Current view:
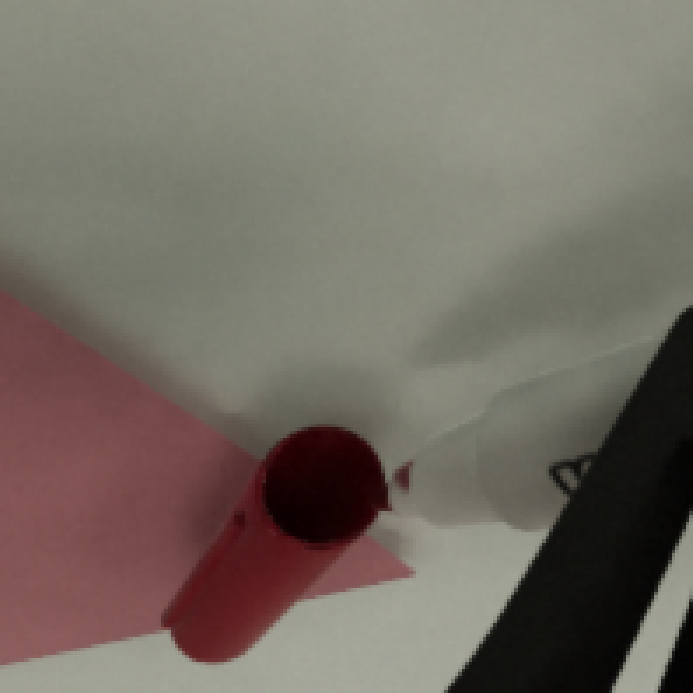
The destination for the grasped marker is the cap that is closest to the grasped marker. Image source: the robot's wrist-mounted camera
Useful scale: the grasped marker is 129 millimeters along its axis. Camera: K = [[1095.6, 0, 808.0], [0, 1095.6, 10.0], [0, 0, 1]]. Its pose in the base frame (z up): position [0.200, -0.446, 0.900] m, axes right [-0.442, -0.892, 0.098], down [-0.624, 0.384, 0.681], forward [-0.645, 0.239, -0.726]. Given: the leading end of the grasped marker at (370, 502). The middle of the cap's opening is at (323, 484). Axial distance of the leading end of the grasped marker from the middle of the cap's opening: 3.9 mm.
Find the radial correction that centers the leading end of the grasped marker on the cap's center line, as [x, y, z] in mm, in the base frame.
[4.4, 2.5, -3.0]
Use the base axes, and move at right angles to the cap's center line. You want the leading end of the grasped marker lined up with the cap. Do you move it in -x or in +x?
+x
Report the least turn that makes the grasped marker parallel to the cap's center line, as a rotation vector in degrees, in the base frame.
[5, 3, 24]
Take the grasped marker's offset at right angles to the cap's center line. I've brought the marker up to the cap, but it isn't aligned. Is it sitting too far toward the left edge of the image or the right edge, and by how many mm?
The right edge, 5.4 mm
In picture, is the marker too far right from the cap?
Yes
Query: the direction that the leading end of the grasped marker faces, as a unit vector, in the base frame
[-0.09, 0.99, -0.09]
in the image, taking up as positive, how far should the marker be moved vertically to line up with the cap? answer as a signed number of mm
+2.4 mm
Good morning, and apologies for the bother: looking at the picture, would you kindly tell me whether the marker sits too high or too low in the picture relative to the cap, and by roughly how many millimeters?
Too low, by 2.4 mm
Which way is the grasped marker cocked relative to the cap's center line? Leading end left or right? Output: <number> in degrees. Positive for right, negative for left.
-24.3
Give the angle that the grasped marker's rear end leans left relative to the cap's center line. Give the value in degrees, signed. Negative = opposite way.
-24.3
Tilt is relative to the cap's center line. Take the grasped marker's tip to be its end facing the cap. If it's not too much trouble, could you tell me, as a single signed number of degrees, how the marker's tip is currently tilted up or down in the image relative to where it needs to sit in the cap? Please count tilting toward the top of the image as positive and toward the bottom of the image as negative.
+2.5°
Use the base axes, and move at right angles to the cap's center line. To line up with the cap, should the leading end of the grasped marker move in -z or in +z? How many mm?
-z, 3.0 mm
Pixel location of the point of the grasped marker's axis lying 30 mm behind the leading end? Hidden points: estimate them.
(560, 445)
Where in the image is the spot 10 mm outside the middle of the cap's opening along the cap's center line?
(351, 449)
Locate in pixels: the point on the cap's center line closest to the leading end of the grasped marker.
(334, 471)
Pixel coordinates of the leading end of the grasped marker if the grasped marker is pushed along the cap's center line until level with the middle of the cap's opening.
(359, 515)
